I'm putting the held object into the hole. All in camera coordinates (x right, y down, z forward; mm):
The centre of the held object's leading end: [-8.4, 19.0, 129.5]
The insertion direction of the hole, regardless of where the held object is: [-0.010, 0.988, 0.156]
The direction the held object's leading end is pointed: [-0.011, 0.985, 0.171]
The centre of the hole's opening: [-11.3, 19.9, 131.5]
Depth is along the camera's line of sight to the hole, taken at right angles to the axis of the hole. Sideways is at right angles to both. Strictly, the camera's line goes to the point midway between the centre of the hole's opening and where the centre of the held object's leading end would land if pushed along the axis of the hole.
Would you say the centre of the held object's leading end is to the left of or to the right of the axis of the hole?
Right
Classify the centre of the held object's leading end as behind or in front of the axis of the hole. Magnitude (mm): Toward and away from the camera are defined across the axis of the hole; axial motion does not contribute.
In front, 2 mm
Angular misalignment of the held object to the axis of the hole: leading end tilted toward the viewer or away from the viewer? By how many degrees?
Away, 1°
